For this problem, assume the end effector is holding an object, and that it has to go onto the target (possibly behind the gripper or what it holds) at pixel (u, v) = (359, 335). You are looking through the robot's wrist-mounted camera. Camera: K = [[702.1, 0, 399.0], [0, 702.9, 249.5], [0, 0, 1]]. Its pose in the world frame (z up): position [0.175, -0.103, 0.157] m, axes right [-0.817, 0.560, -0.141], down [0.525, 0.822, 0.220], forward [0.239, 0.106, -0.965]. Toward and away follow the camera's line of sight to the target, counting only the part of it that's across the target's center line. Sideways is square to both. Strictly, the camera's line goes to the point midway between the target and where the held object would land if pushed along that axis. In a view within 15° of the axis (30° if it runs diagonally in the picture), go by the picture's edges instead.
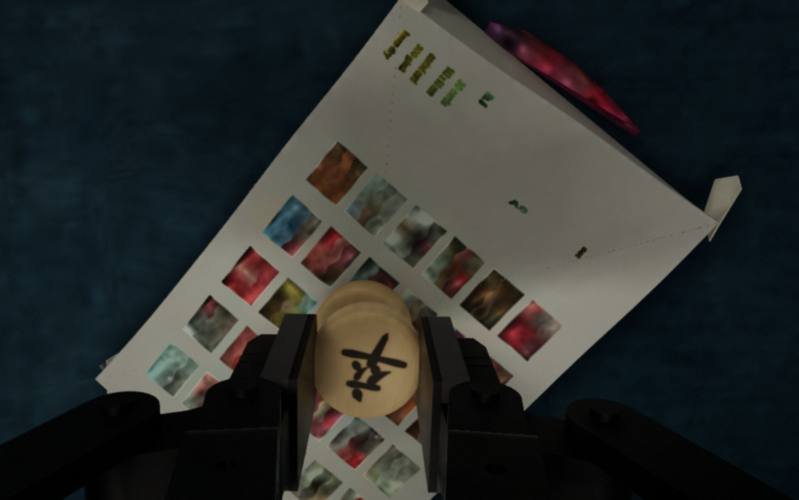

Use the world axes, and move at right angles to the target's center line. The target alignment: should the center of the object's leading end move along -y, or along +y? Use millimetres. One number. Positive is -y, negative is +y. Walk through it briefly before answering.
Move right ≈ -3.7 mm, along [-0.47, 0.88, 0.00]
Move farther from the camera ≈ 3.9 mm, along [0.88, 0.47, 0.00]
y: -3.7 × 0.88 + 3.9 × 0.47 = -1.4 mm
Answer: +1.4
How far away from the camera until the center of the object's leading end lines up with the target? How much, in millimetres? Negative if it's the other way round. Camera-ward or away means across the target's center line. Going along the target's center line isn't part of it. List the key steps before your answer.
Leading end at (367, 352), target at (359, 335)
Gap along the axis ≈ 15.9 mm
Pushed straight on, it lands at (378, 330)
Its miss has a component of 14.0 px closer to the camera
Scale that way ≈ 3.62 px/mm
Offset = 14.0 / 3.62 = 3.9 mm
Answer: +3.9
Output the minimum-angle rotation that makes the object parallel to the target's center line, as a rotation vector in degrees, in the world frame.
[4, 10, 0]
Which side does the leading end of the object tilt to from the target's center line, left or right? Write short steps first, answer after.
Leading end at (367, 352)
10 mm back along its center line: (366, 367)
If it were straight, that would be at (359, 368)
The difference has a component of 6.0 px right
At about 4.51 px/mm, that's 6.0 / 4.51 = 1.3 mm
Its rear end leans asin(1.3 / 10) = 7° that way, so its leading end points left
Answer: left
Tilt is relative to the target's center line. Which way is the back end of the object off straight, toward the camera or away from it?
Toward the camera, by 7°.
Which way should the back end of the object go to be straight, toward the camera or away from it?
Away from the camera, by 7°.
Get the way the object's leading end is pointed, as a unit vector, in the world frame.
[0.17, -0.06, -0.98]
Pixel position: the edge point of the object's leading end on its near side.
(392, 305)
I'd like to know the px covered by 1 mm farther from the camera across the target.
3.6
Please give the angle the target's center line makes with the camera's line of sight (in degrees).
23 degrees
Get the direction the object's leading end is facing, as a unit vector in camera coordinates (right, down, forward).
[-0.03, -0.18, 0.98]
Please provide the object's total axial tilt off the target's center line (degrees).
10 degrees
